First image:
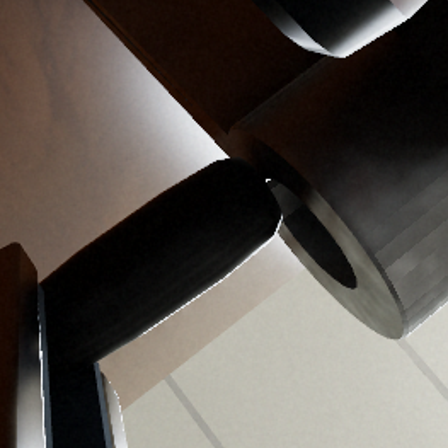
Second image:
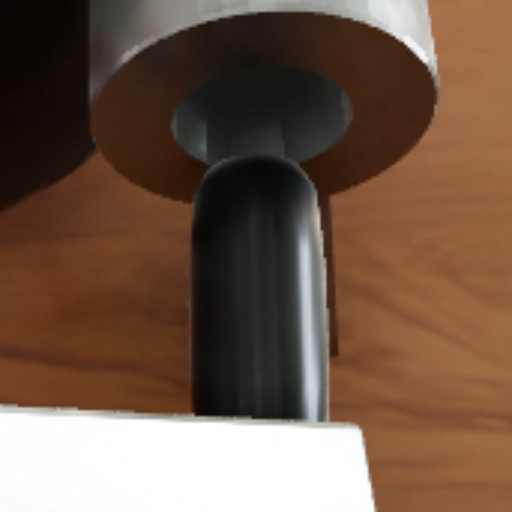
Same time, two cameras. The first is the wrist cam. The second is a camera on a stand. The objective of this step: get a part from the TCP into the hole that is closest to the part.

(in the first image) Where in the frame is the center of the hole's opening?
(309, 233)
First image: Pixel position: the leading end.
(265, 185)
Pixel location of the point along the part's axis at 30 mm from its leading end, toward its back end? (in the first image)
(99, 299)
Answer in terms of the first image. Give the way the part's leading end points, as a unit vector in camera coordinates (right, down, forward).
[0.82, -0.54, 0.16]
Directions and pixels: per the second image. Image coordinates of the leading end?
(253, 170)
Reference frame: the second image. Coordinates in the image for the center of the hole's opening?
(261, 121)
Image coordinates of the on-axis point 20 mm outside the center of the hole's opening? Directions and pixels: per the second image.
(272, 279)
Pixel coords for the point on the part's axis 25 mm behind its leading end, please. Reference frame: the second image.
(258, 365)
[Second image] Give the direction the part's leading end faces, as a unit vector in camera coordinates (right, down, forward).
[0.04, -0.91, 0.40]
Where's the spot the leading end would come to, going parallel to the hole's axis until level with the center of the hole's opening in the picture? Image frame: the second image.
(253, 169)
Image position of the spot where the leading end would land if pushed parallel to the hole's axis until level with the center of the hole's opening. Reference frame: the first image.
(266, 184)
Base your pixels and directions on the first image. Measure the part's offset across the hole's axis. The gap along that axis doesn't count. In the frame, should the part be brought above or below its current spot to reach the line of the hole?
Below
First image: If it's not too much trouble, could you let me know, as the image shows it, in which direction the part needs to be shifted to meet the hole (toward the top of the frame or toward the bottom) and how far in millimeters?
Toward the bottom of the frame, 10 mm
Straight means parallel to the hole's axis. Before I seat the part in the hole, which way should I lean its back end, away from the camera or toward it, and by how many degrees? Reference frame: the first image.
Away from the camera, by 1.5 degrees.
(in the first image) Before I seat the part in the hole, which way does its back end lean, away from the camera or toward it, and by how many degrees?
Toward the camera, by 1.5 degrees.
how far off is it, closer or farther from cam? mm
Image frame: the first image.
farther, 2 mm
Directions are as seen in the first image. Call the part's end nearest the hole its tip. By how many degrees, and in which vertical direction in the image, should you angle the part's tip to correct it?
2.8° up
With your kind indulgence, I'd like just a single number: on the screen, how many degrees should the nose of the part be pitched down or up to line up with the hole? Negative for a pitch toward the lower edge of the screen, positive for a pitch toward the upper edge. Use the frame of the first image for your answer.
+2.8°
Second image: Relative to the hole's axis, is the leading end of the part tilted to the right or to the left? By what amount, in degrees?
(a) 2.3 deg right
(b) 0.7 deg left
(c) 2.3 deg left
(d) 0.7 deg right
a
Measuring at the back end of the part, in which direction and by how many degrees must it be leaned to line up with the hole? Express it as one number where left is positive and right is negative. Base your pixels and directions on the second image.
-2.3°
